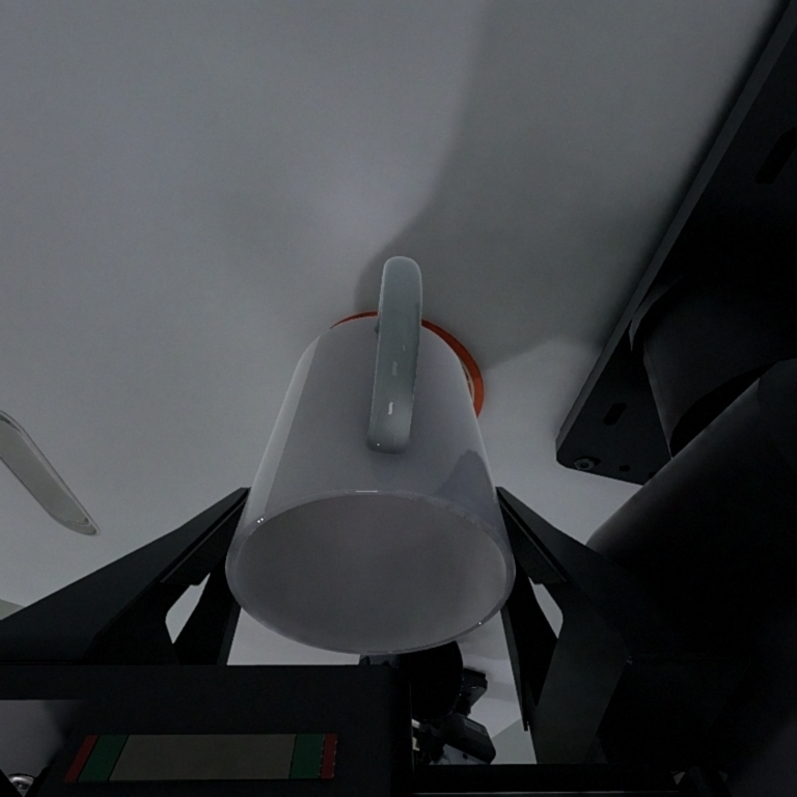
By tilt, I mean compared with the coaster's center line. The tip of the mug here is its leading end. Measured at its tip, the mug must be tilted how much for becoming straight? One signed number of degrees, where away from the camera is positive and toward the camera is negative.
-11°

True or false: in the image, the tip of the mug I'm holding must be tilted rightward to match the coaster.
True

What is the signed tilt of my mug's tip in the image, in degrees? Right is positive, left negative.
-11°

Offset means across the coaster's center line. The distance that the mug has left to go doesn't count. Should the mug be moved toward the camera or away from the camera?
away from the camera
